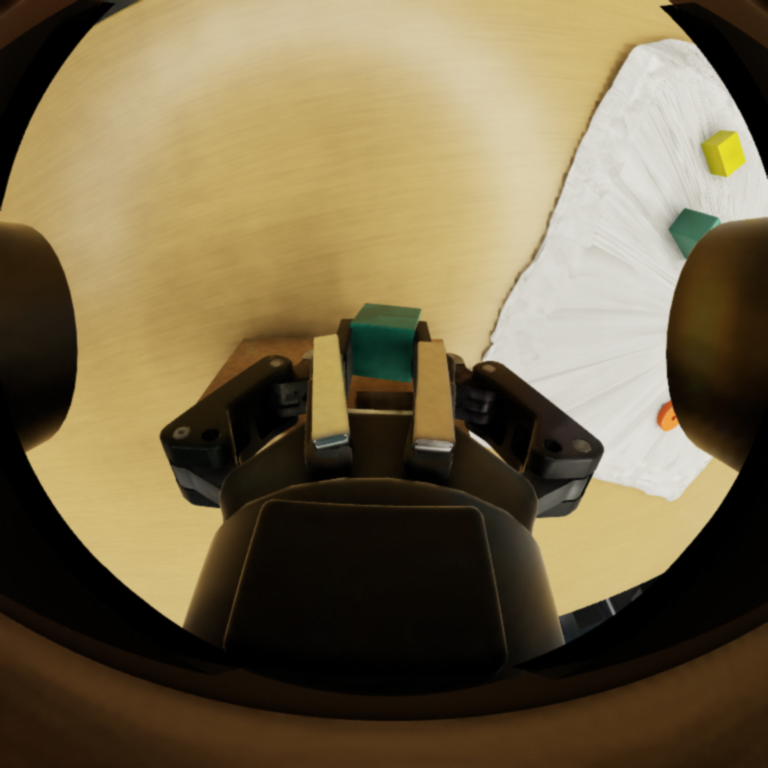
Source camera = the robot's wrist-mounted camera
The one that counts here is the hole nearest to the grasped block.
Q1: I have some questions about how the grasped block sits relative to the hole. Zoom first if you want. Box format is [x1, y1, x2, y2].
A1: [300, 260, 490, 450]
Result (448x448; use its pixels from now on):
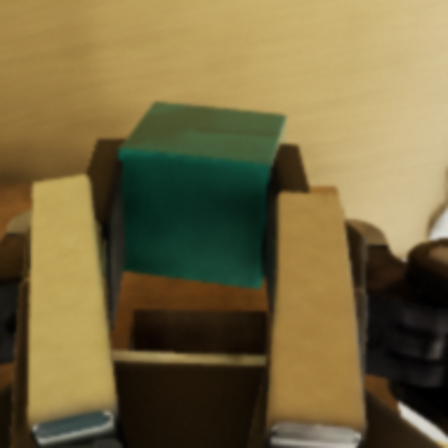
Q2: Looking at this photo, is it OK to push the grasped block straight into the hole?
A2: Not yet. Roll the grasped block 12° counterclockwise, as seen from its tail end. Move the grasped block 13 mm towards the camera. Then push it straight in.
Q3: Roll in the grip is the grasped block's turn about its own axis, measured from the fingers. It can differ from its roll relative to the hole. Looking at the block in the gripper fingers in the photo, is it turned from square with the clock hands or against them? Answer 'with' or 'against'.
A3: with
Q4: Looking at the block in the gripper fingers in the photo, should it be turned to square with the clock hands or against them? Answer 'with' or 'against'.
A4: against
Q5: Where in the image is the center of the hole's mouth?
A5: (199, 345)
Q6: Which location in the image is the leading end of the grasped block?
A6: (202, 248)
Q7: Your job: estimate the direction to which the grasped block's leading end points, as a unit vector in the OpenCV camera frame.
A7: [-0.02, 0.84, 0.53]
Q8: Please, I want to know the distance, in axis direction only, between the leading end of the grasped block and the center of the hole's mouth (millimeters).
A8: 16
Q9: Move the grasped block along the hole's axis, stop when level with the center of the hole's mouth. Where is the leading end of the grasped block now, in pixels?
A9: (202, 313)
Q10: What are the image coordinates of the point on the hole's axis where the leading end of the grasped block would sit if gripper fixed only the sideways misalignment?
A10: (200, 278)
